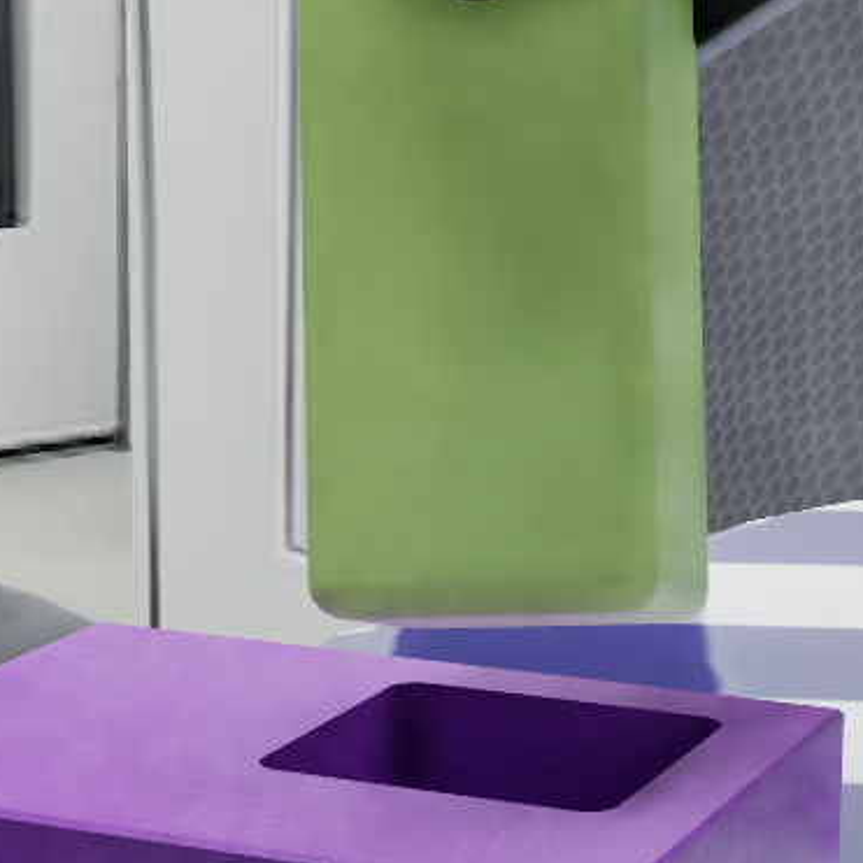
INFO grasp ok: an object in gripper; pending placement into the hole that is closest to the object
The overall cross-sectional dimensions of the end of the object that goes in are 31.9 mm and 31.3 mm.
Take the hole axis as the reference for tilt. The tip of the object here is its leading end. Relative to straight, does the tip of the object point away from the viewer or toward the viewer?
toward
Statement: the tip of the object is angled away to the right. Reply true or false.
true
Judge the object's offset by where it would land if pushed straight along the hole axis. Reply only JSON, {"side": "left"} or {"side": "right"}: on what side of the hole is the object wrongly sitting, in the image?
{"side": "right"}
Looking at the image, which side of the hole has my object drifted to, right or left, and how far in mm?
Right, 2 mm
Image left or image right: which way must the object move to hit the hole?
Image left
